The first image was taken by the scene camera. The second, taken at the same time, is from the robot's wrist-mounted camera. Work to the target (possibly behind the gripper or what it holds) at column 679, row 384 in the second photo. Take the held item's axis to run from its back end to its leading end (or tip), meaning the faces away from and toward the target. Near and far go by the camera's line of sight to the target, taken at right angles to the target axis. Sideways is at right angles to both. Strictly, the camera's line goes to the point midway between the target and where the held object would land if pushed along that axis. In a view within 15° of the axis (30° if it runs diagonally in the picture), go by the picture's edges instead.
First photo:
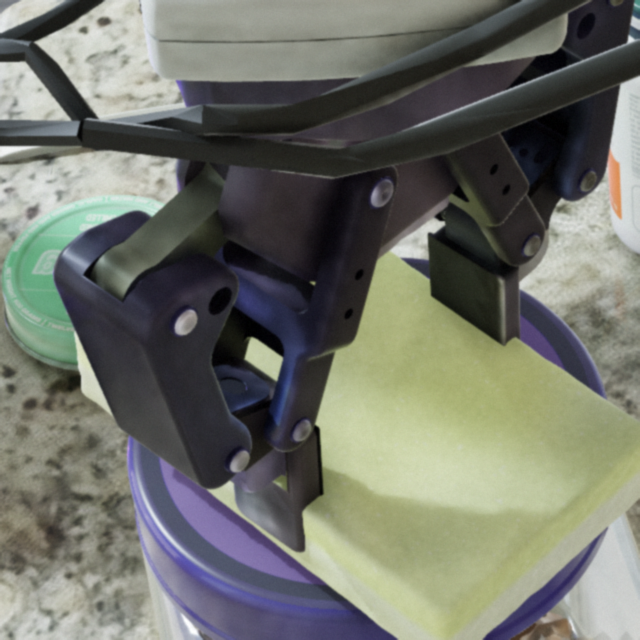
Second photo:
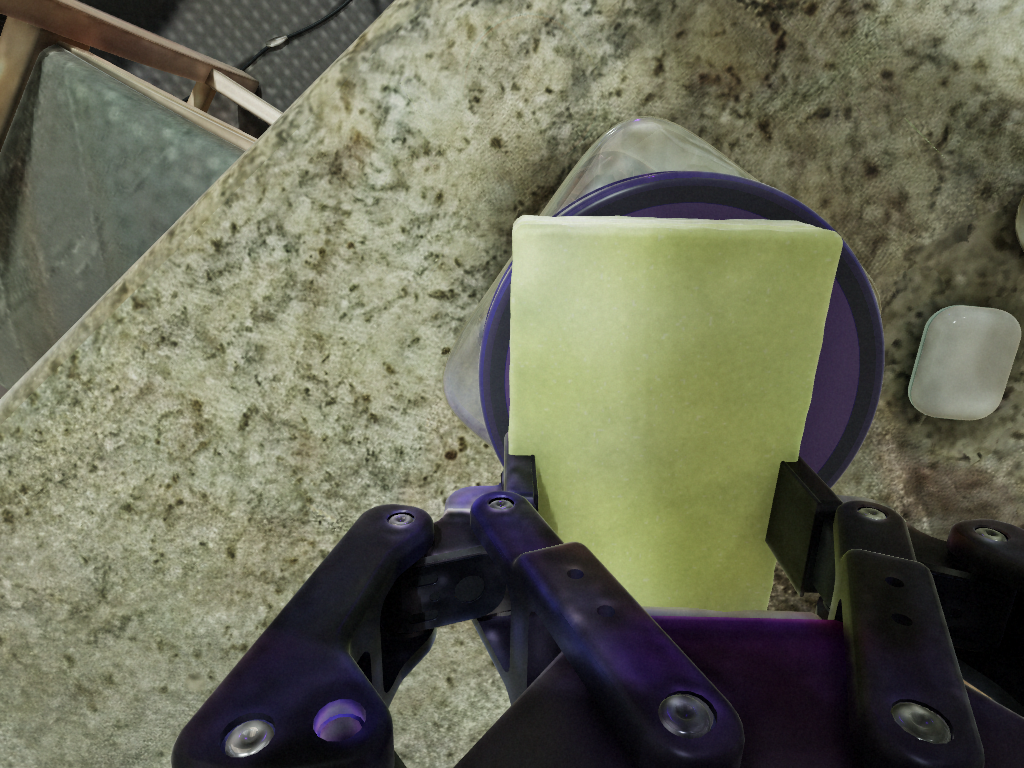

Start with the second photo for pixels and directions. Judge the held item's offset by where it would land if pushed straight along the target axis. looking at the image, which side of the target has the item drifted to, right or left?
left

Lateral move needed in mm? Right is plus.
17 mm

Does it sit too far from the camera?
Yes.

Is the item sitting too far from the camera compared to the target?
Yes

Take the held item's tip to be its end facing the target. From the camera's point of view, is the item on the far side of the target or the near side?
The far side

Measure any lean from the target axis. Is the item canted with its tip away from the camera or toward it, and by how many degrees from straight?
Tip toward the camera, 6°
